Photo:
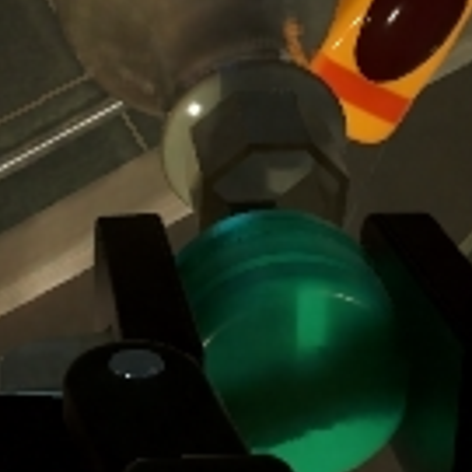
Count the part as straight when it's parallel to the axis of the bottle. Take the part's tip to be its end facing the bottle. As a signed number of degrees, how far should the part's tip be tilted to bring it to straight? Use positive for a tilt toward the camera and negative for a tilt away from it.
+8°
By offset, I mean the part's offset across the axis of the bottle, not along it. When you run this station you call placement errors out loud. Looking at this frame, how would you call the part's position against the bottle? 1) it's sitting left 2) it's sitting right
1
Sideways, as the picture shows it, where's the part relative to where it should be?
Too far left
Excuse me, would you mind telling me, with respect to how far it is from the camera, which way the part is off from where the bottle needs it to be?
Too near the camera
